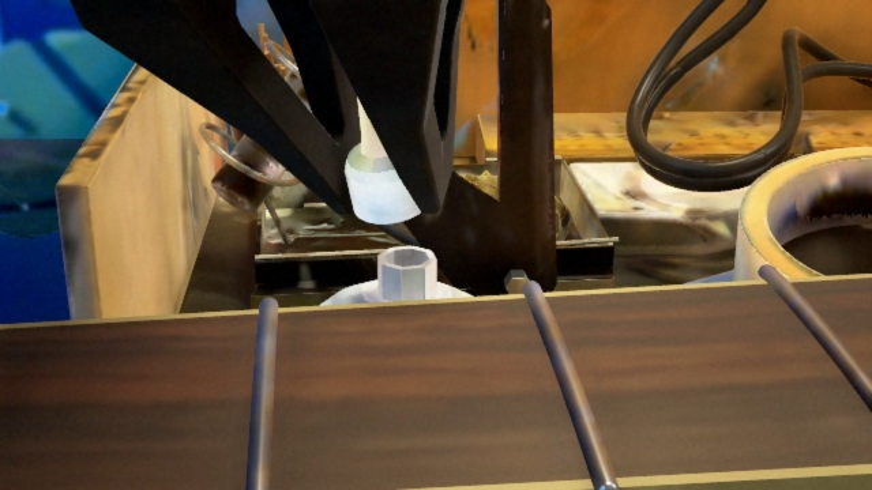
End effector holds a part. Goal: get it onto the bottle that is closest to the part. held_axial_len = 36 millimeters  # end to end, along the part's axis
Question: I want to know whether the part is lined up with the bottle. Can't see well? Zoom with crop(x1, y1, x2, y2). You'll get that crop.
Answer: crop(310, 130, 520, 340)
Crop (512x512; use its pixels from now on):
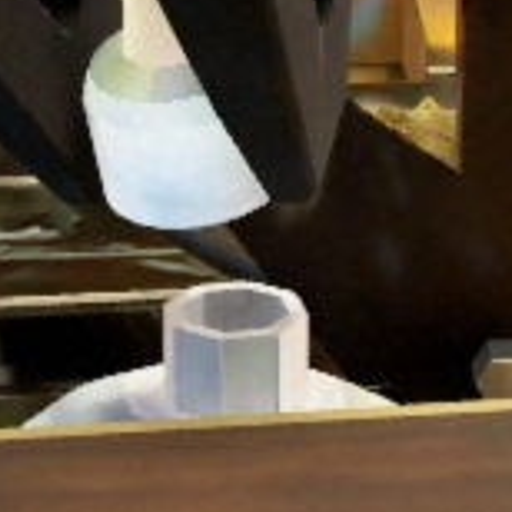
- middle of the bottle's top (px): (235, 309)
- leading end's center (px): (201, 172)
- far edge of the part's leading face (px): (198, 121)
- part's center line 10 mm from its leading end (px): (179, 70)
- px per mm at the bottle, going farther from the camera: 4.8
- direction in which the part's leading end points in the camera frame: [0.16, 0.81, 0.56]
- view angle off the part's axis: 58 deg
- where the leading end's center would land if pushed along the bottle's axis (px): (202, 311)
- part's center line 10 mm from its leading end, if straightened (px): (200, 59)
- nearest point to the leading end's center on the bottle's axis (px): (234, 170)
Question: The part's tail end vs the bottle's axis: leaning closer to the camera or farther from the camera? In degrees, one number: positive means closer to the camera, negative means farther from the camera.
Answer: 11
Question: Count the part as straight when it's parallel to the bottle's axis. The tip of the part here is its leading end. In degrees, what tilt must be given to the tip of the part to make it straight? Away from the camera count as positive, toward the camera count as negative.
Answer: -11°
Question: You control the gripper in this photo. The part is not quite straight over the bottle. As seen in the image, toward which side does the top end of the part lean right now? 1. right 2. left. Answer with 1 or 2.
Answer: 2
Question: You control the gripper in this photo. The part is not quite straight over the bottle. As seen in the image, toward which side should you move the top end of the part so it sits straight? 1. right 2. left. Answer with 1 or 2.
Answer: 1
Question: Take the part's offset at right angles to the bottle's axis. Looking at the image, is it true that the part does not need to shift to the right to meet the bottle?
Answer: No
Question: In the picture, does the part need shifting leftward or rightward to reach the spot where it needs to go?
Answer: It needs shifting rightward.
